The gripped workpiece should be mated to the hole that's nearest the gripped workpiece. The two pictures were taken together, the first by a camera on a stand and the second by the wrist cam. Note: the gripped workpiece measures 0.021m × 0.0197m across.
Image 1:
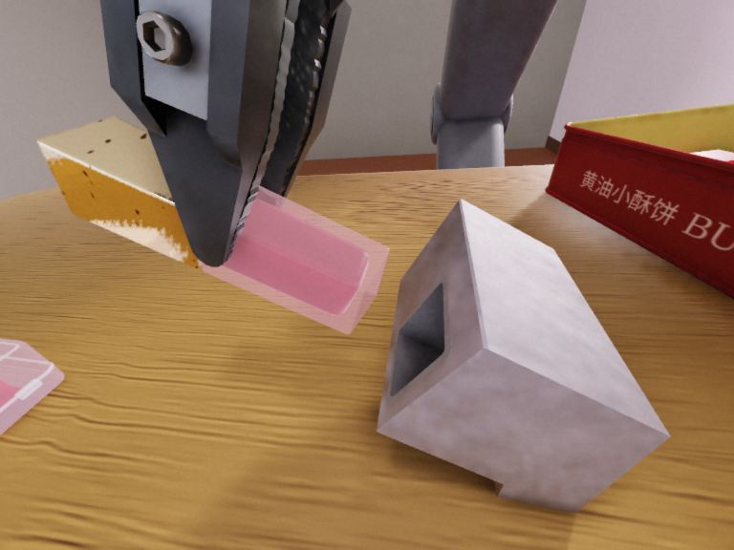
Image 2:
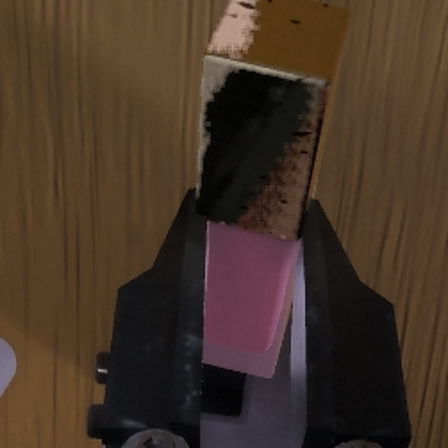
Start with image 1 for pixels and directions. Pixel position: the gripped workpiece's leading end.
(370, 292)

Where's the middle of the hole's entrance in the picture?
(416, 339)

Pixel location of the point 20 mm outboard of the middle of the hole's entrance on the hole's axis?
(349, 307)

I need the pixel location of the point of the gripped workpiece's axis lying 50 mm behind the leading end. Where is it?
(204, 216)

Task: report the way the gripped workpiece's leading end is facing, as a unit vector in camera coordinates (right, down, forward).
[0.90, 0.42, 0.10]

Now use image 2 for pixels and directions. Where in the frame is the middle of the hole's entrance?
(198, 366)

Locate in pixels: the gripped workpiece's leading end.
(240, 334)

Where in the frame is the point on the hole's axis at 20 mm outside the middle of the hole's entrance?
(201, 319)

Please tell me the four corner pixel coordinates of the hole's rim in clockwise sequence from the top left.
(160, 318), (252, 331), (240, 417), (139, 403)

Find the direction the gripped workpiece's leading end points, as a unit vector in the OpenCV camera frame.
[-0.12, 0.61, 0.78]

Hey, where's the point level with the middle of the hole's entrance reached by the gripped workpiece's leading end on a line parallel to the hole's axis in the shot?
(235, 370)

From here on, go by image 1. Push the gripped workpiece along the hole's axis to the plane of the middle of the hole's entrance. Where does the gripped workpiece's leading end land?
(417, 315)

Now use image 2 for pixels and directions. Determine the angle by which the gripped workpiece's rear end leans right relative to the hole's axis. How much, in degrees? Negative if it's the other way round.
0.5

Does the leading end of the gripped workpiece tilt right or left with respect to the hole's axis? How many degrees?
Left, 0.5°

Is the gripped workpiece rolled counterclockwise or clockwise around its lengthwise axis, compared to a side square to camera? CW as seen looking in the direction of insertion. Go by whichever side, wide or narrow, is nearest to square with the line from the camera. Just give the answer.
Clockwise

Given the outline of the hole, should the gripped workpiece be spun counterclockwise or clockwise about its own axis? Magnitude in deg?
Counterclockwise, 6.3°

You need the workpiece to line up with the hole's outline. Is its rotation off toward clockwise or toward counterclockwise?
It's off toward clockwise.

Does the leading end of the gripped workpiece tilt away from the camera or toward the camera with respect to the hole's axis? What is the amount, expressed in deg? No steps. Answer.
Toward, 1.4°

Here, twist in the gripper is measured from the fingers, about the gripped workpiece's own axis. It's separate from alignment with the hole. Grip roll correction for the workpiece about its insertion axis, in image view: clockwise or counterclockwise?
counterclockwise

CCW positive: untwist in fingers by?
+13.0°
